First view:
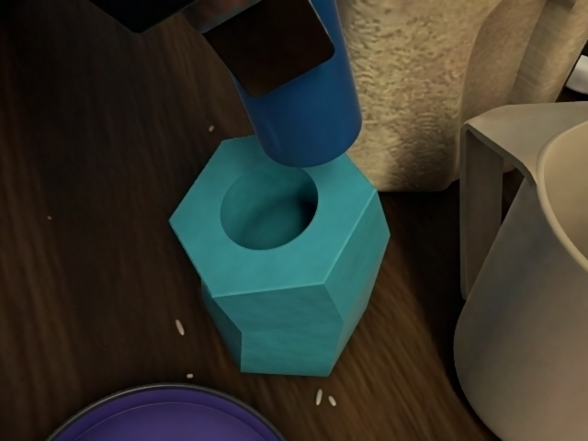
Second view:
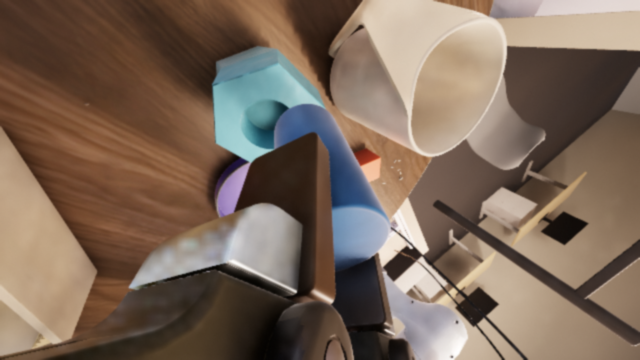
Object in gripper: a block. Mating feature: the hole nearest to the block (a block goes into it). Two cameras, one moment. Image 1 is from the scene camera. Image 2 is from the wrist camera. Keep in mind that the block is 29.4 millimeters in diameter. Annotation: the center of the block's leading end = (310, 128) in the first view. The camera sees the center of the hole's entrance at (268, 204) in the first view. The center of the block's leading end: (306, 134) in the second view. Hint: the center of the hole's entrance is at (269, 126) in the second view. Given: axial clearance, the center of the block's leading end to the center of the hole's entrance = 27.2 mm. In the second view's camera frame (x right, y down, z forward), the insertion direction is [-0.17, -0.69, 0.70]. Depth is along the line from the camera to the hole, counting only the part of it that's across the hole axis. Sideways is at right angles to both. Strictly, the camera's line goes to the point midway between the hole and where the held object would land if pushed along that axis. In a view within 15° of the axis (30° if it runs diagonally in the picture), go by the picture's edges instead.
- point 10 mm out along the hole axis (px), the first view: (258, 187)
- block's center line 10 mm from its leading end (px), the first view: (302, 103)
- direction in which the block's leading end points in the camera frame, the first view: [0.24, 0.57, 0.79]
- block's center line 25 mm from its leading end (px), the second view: (314, 165)
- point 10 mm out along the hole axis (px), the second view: (269, 135)
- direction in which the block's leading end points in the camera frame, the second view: [-0.18, -0.64, 0.75]
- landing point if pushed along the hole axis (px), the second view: (300, 108)
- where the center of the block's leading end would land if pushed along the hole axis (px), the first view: (331, 182)
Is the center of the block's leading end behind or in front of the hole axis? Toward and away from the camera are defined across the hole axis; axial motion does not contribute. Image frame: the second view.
in front
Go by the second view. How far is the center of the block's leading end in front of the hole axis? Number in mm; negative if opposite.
+10.2
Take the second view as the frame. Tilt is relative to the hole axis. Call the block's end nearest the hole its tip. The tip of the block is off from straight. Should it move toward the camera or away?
toward
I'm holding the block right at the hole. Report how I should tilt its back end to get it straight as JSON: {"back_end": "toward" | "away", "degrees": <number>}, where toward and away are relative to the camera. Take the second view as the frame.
{"back_end": "away", "degrees": 4}
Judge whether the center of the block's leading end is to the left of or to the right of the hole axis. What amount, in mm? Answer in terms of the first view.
right, 20.9 mm
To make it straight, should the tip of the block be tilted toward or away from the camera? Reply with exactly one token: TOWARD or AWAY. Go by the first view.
AWAY
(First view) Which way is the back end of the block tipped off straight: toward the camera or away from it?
The back end is tipped away from the camera.
